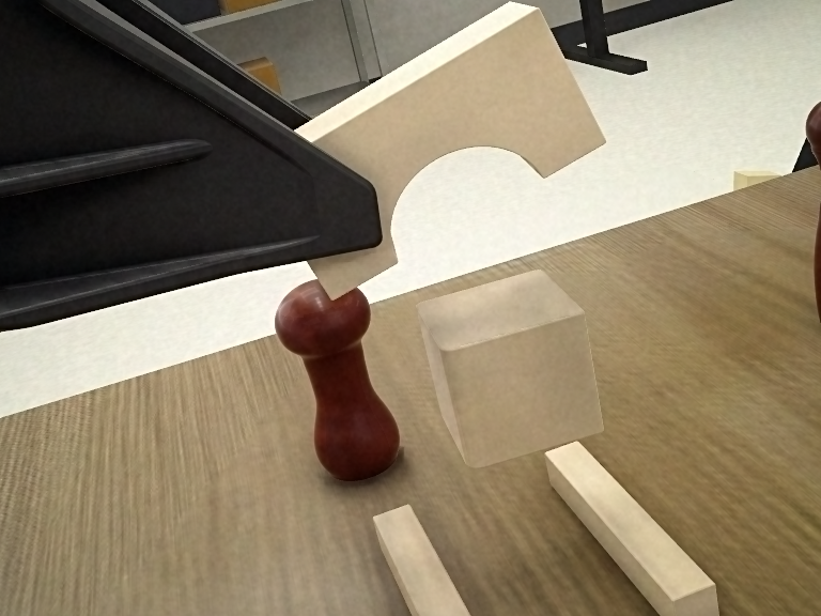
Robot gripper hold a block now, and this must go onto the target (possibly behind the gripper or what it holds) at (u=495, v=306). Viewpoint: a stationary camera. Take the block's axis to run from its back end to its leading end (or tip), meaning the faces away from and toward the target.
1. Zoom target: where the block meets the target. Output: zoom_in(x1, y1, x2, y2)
zoom_in(160, 20, 600, 460)
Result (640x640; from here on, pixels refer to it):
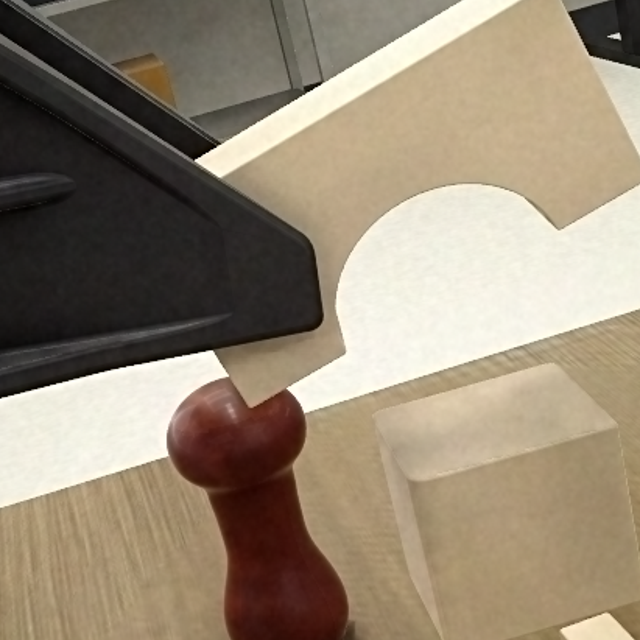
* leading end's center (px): (434, 271)
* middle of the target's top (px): (487, 417)
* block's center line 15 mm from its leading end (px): (382, 180)
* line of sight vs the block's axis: 75°
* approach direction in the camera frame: [0.22, 0.89, 0.39]
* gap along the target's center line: 23 mm
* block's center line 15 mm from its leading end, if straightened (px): (412, 170)
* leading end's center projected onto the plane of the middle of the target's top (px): (464, 414)
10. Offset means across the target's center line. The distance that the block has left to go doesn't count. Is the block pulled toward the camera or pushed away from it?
pushed
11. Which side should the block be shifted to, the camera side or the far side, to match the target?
The camera side, 3 mm.
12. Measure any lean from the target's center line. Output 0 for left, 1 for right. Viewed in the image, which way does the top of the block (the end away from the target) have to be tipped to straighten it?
1
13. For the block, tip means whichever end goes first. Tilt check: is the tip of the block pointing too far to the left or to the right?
right
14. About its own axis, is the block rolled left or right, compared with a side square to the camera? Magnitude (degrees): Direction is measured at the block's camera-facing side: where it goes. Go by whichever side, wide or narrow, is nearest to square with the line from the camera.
0°
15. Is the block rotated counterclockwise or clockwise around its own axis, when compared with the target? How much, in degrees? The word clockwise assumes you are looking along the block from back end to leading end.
clockwise, 5°
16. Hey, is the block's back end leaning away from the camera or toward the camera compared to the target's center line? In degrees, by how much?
away, 2°
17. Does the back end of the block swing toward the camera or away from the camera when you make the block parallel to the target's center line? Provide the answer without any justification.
toward
